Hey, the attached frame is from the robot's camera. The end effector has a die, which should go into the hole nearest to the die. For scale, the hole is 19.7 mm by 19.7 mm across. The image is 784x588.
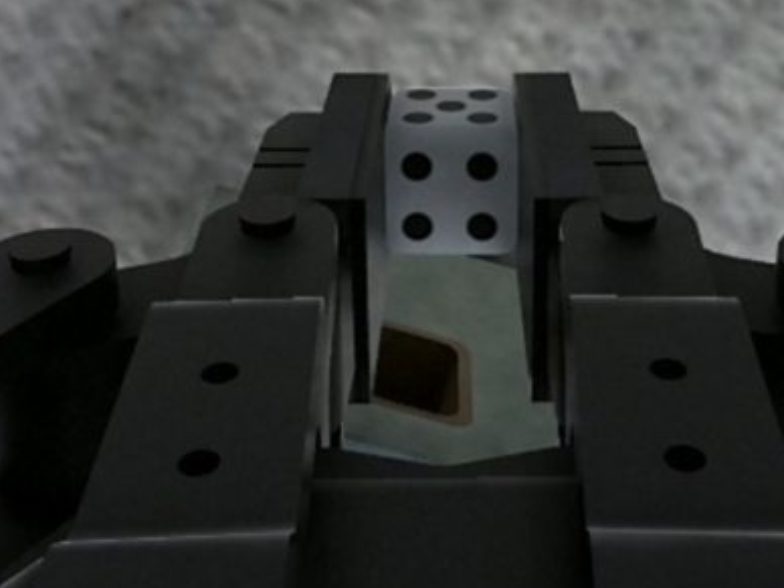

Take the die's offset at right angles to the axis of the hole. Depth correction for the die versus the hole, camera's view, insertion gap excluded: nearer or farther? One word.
farther

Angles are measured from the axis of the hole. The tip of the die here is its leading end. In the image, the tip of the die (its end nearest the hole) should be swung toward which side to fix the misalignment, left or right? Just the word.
left

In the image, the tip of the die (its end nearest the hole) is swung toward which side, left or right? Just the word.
right

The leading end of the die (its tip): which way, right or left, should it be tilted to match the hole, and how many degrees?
Left, 17°

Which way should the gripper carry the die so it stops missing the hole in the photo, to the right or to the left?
It should carry it to the left.

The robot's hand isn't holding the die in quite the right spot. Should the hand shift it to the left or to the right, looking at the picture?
It should shift it to the left.

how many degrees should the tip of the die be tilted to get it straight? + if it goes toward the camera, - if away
+8°

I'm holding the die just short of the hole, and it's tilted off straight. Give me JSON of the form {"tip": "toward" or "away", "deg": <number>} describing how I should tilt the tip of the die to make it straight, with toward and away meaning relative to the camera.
{"tip": "toward", "deg": 8}
